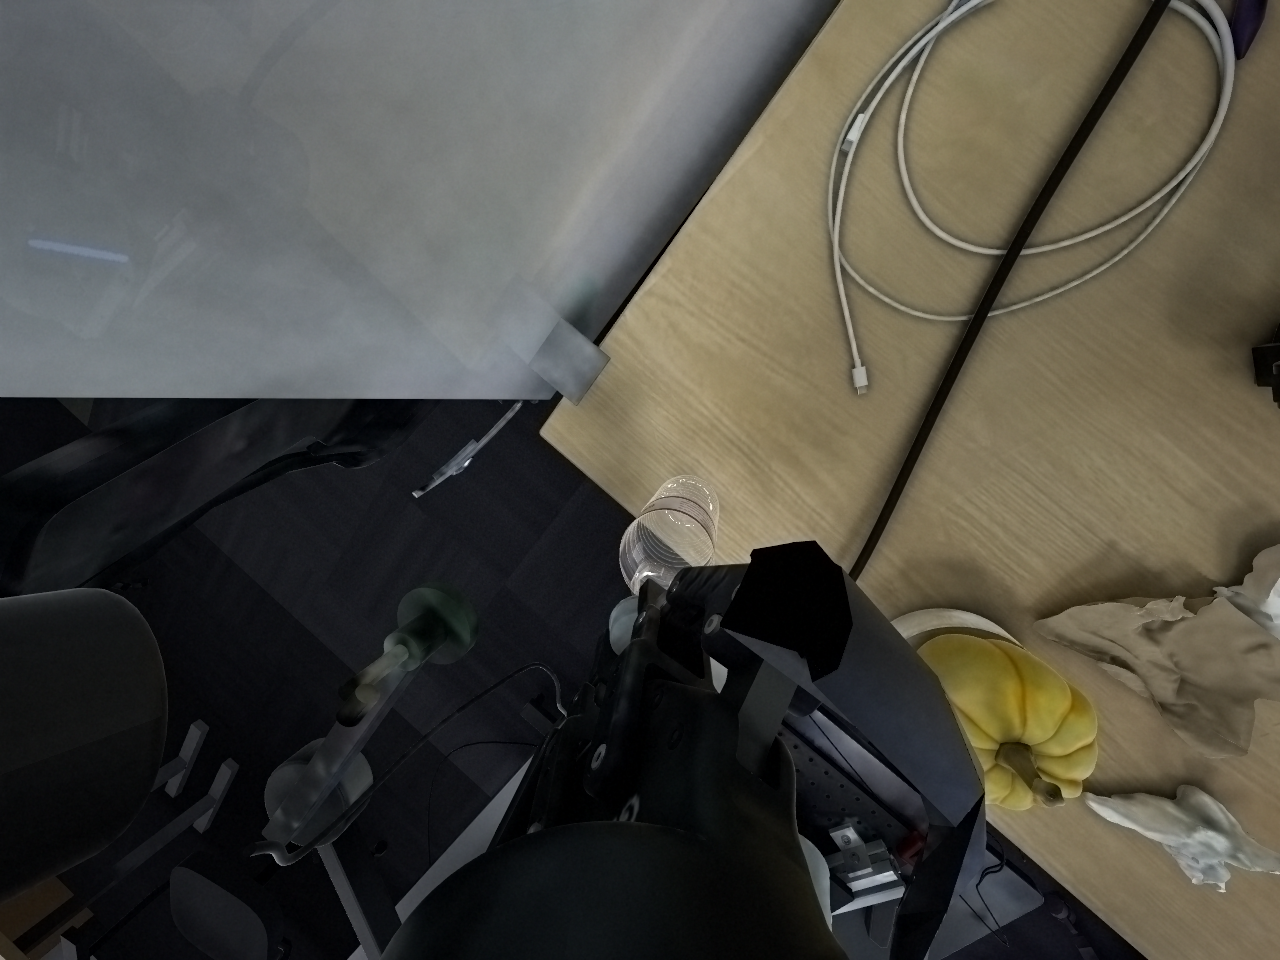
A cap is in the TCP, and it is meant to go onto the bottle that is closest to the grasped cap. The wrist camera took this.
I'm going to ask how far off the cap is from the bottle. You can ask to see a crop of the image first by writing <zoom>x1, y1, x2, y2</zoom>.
<zoom>560, 530, 710, 680</zoom>
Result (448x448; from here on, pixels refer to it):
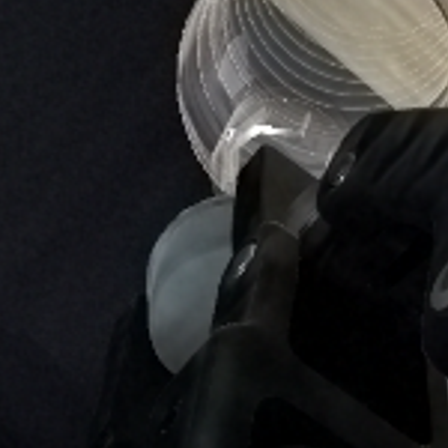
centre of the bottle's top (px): (276, 179)
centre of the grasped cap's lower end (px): (239, 280)
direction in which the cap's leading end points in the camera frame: [0.01, -0.15, 0.99]
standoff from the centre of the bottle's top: 33 mm
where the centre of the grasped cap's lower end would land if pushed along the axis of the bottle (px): (279, 181)
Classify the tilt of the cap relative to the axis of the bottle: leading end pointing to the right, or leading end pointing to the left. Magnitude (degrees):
10 degrees left
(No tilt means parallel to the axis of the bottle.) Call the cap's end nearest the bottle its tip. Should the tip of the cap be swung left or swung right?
It should be swung right.
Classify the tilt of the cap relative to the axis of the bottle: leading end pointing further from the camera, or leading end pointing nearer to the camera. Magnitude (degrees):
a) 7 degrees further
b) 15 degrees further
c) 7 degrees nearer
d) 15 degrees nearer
a
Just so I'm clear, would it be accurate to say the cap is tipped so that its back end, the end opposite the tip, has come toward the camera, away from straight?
Yes
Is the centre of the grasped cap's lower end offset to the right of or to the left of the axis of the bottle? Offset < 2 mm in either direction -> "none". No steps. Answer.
none
